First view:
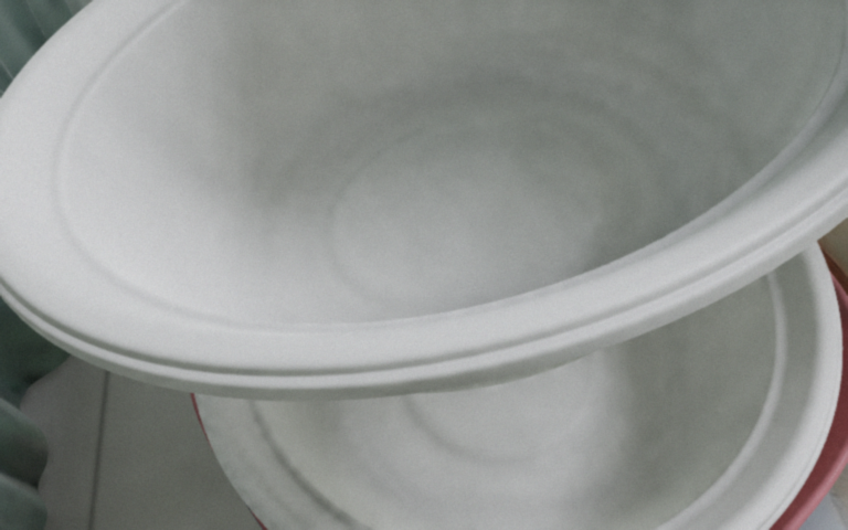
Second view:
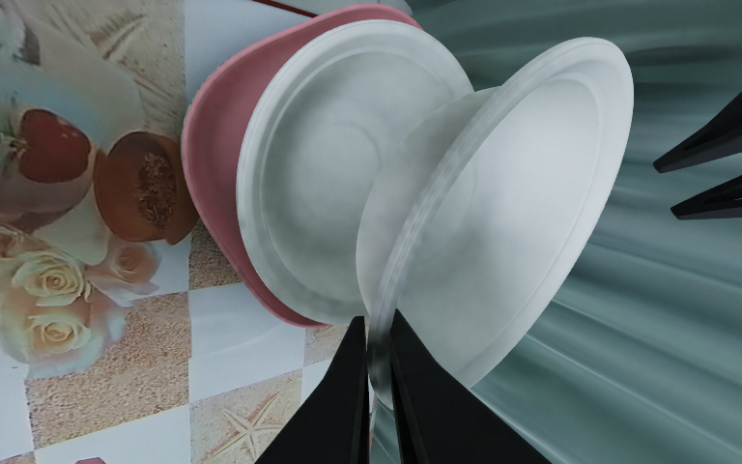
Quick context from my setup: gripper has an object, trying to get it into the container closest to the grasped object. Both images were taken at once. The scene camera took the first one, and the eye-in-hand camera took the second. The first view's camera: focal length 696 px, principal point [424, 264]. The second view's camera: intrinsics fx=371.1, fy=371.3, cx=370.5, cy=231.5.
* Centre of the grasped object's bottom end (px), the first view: [467, 205]
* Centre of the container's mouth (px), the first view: [498, 273]
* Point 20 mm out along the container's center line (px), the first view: [498, 216]
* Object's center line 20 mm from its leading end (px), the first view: [446, 120]
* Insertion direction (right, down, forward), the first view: [0.09, 0.56, 0.83]
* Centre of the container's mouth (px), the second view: [390, 190]
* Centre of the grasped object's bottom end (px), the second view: [431, 206]
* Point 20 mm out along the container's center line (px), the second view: [420, 199]
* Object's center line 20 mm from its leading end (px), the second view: [469, 227]
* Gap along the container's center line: 22 mm
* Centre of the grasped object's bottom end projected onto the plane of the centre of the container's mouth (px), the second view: [398, 195]
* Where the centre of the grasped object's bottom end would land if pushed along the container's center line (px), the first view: [471, 267]
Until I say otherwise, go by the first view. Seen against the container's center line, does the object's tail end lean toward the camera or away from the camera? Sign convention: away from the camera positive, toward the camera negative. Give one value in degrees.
+9.5
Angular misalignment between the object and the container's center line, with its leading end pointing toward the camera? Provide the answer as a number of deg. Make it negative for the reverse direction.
+9.5
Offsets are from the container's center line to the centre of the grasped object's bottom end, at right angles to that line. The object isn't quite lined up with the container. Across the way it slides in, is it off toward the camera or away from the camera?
away
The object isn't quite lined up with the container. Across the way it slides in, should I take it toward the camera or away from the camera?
toward
